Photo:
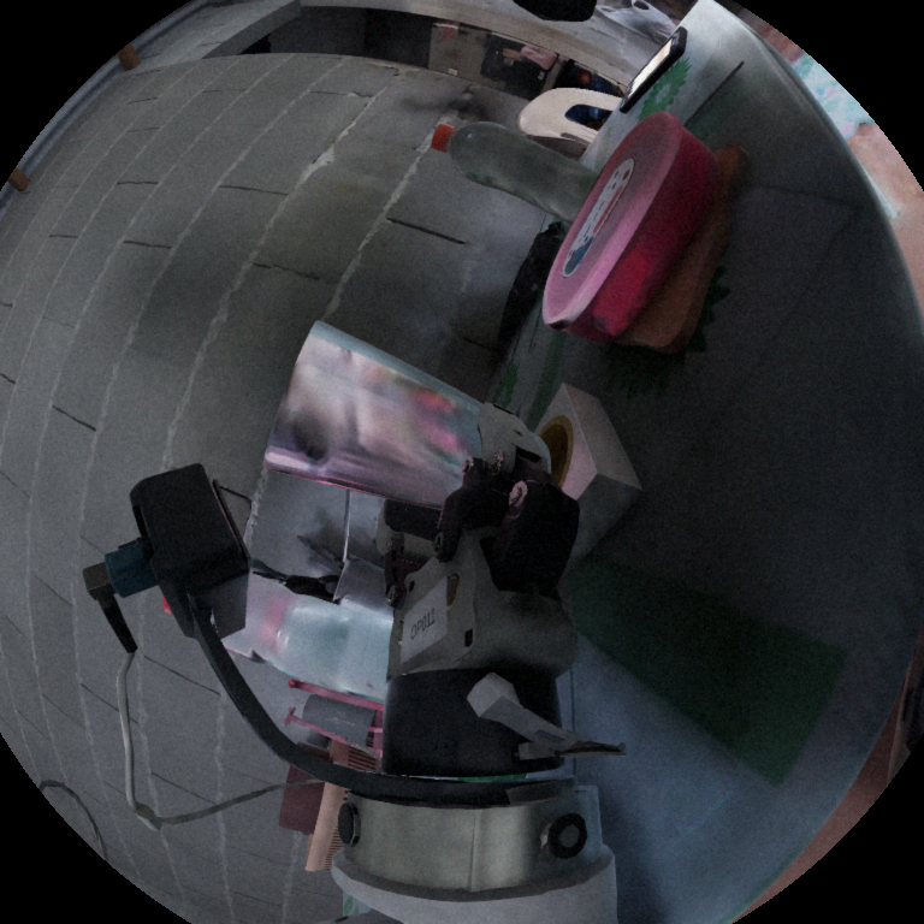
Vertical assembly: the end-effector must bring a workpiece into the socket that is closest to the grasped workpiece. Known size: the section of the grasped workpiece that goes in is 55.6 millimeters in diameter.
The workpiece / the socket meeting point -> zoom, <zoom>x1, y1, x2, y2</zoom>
<zoom>230, 330, 610, 710</zoom>
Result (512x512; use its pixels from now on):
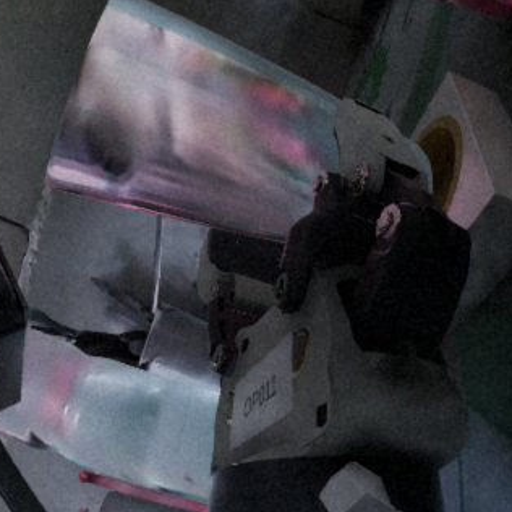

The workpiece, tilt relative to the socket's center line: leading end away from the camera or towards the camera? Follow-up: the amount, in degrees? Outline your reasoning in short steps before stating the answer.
If it were straight, the workpiece would be seen about 71° from end-on
It's seen about 53° from end-on
Its rear end leans 71 - 53 = 18° towards the camera, so its leading end points away from the camera
Answer: Away, 18 deg

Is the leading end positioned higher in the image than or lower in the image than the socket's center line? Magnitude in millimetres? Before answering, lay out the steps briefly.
Leading end at (392, 200), socket at (420, 188)
Gap along the axis ≈ 12.2 mm
Pushed straight in, it lands at (416, 209)
Its miss has a component of 20.9 px down in the image
Scale that way ≈ 2.28 px/mm
Offset = 20.9 / 2.28 = 9.2 mm
Answer: Lower, 9.2 mm
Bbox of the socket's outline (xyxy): [391, 126, 455, 251]
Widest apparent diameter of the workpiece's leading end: 120 px
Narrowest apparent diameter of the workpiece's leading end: 71 px
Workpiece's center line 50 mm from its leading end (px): (291, 163)
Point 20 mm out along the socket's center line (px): (380, 173)
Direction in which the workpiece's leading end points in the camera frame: [0.84, 0.30, 0.46]
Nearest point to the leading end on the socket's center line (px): (396, 179)
